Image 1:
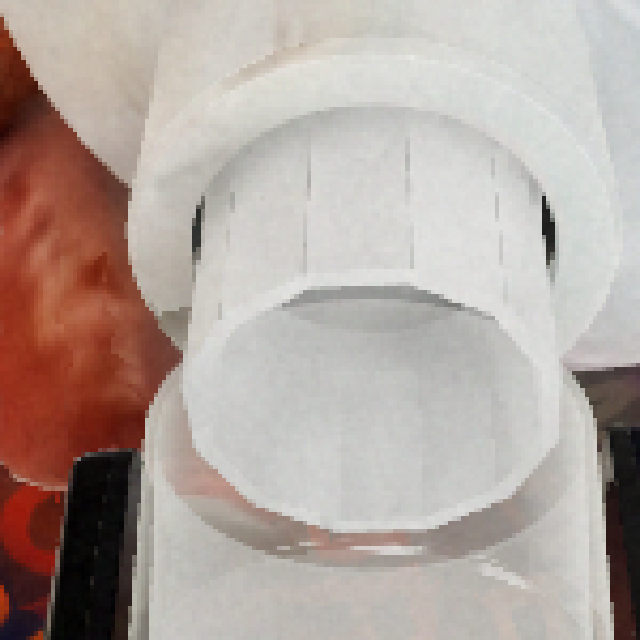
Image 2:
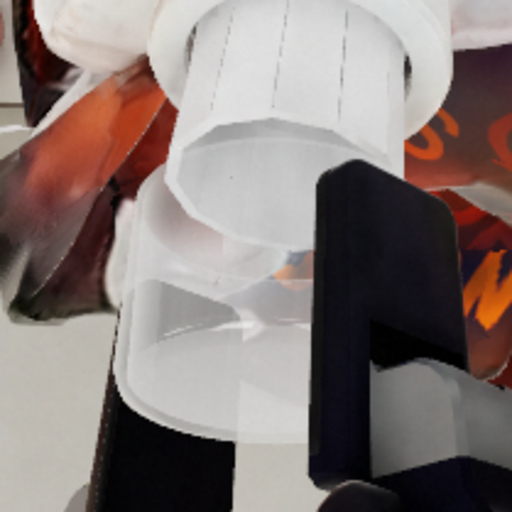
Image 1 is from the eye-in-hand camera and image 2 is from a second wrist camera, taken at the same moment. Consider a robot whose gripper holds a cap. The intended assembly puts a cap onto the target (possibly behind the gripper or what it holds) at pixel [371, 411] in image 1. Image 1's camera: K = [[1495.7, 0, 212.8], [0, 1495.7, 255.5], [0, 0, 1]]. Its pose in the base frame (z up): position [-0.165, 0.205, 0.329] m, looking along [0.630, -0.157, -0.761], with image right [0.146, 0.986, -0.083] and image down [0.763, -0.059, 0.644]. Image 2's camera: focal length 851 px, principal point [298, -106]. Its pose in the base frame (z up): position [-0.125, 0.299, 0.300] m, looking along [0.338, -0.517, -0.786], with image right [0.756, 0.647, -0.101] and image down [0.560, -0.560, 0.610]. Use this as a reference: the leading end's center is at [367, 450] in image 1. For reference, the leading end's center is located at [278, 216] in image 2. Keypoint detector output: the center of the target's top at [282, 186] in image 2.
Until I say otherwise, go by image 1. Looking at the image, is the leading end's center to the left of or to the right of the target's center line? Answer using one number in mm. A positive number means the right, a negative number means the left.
-0.4

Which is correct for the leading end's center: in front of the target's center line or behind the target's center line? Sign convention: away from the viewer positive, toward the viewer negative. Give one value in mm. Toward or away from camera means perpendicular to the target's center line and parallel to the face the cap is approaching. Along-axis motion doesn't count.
0.3

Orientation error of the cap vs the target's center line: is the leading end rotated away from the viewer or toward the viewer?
Toward
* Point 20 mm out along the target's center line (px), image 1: [371, 564]
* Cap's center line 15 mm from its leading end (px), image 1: [369, 576]
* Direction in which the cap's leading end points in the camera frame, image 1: [0.06, -0.72, 0.69]
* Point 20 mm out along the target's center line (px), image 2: [267, 305]
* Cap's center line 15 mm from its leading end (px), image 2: [274, 311]
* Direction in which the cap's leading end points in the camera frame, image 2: [0.02, -0.66, 0.75]
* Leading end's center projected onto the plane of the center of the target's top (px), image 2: [282, 188]
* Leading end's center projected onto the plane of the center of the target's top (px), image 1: [367, 413]

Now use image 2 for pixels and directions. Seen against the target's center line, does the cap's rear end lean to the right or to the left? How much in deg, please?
5° right

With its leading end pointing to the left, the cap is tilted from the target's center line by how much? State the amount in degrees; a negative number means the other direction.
5
